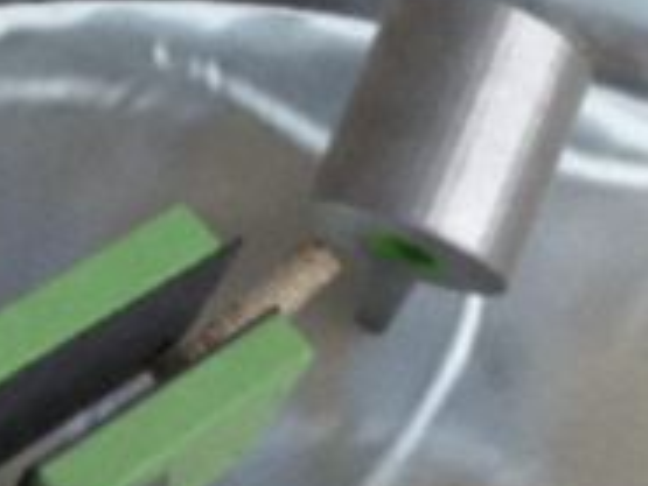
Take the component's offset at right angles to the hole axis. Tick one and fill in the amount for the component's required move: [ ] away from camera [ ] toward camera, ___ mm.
Toward camera, 4 mm
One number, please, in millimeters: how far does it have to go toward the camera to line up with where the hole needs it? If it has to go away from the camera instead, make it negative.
+4 mm
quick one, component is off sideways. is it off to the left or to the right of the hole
to the left
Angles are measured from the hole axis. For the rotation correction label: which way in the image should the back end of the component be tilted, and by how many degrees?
Right, 25°
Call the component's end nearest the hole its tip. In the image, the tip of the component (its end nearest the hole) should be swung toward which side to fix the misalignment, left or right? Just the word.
left
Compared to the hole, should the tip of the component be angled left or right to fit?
Left.
